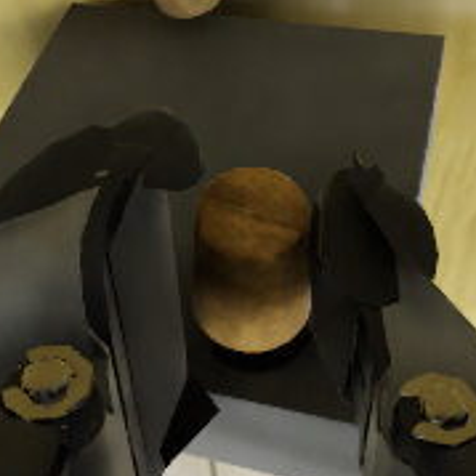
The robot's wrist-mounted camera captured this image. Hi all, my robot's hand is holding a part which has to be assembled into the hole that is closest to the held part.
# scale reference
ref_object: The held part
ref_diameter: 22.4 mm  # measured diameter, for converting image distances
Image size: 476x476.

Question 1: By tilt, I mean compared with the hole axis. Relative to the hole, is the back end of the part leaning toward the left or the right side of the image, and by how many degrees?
Toward the right side, 5 degrees
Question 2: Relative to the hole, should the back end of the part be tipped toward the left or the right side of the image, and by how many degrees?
Toward the left side, 5 degrees
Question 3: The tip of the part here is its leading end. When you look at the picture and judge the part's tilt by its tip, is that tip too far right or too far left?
The tip is too far left.
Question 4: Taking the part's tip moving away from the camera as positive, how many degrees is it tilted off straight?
6°
